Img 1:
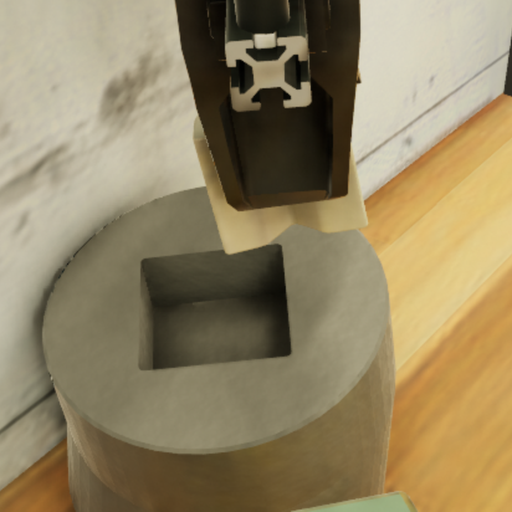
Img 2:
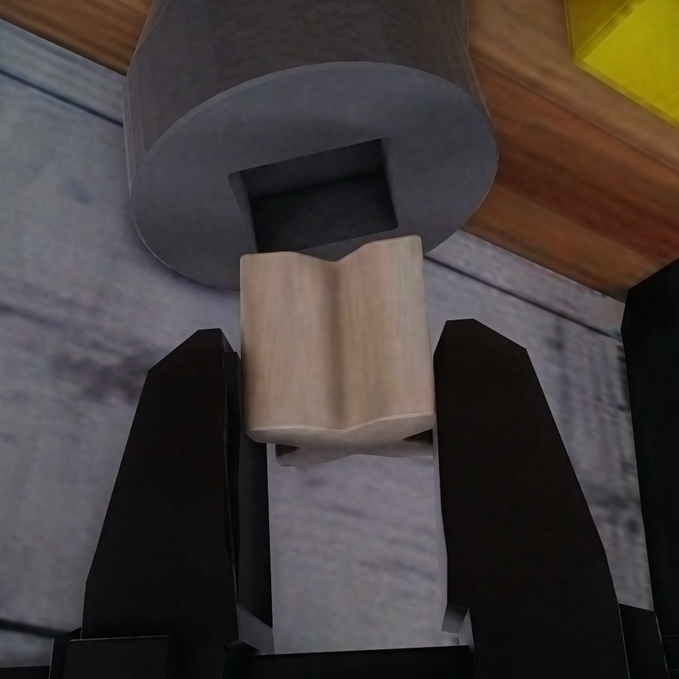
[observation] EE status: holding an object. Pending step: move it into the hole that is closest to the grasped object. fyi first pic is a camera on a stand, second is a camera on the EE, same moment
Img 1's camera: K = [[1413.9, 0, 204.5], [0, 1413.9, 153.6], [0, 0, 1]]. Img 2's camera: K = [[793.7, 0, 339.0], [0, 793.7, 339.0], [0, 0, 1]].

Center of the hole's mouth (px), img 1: [213, 305]
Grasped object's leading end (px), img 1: [290, 199]
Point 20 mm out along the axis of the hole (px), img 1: [196, 233]
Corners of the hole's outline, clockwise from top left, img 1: [140, 258], [283, 243], [291, 355], [137, 371]
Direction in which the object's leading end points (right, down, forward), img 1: [0.23, 0.80, 0.55]
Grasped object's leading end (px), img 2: [341, 281]
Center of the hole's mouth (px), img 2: [319, 203]
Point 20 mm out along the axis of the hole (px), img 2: [339, 298]
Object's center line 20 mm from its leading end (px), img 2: [348, 413]
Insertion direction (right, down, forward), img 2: [-0.18, -0.89, 0.42]
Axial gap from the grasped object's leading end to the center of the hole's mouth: 26.6 mm
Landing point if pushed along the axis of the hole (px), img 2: [310, 139]
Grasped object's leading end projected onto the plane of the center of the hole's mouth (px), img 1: [306, 298]
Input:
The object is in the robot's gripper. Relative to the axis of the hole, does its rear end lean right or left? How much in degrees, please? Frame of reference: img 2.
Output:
Left, 8°
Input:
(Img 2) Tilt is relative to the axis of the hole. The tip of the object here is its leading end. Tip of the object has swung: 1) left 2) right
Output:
2
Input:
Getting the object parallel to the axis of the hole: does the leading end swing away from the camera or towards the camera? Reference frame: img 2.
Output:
Away
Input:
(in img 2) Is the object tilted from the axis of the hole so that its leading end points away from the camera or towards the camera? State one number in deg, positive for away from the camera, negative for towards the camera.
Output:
-5
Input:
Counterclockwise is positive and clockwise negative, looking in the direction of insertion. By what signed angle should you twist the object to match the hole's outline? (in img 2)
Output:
-3°
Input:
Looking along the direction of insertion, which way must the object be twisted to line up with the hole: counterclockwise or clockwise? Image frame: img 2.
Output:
clockwise
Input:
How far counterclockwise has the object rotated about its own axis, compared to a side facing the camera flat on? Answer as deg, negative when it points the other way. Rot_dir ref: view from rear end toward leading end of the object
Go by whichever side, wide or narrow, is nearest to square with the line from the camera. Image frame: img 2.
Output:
7
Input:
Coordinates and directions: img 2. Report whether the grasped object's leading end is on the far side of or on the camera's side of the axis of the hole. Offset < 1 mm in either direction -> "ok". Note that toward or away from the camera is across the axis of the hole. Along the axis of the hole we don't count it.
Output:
Camera's side
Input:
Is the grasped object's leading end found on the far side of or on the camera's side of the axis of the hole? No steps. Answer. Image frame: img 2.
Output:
Camera's side
